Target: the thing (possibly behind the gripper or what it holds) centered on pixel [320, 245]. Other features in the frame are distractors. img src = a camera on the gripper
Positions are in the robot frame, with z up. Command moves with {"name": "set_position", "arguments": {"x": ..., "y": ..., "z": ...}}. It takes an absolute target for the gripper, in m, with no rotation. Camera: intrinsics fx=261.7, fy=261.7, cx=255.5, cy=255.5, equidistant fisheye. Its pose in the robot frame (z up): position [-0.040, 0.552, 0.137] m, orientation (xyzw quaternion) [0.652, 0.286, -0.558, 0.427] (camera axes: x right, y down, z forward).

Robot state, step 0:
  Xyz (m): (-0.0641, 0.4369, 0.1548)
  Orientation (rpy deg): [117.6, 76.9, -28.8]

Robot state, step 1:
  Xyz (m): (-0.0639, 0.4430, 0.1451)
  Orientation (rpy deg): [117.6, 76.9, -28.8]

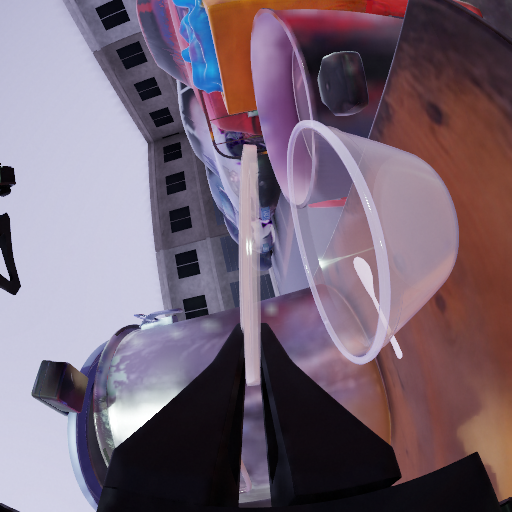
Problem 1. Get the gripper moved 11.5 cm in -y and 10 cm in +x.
{"name": "set_position", "arguments": {"x": 0.0361, "y": 0.3280, "z": 0.1451}}
